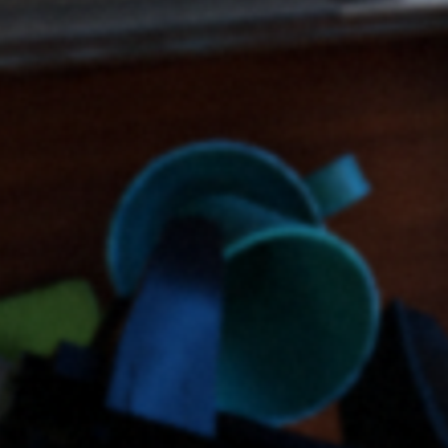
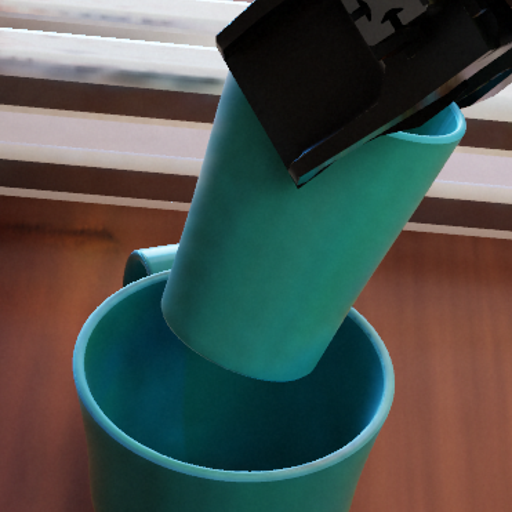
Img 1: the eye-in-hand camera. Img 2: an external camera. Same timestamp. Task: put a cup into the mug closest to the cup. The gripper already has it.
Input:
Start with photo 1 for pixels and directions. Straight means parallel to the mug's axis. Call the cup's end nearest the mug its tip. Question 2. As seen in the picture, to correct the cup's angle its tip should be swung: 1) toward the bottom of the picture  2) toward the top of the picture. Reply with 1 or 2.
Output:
1
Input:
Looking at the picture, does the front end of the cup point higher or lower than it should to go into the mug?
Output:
higher
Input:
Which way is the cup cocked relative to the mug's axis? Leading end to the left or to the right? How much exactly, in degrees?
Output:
left, 13 degrees
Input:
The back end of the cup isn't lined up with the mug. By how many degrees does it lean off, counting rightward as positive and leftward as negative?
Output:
+13°
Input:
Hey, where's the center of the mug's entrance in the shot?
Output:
[217, 251]
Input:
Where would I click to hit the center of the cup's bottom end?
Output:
[217, 251]
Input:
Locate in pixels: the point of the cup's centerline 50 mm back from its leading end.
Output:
[277, 325]
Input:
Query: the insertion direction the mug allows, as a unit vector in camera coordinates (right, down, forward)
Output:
[-0.10, -0.03, 1.00]
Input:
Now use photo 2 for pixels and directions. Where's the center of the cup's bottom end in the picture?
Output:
[237, 334]
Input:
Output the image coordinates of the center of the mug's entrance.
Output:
[235, 362]
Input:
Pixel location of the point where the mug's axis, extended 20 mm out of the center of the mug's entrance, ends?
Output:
[245, 276]
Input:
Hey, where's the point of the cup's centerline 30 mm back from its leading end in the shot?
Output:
[302, 192]
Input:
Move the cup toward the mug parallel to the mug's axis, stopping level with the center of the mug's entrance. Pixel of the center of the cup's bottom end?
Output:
[234, 363]
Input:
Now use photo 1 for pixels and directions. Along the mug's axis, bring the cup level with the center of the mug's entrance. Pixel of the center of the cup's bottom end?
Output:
[216, 250]
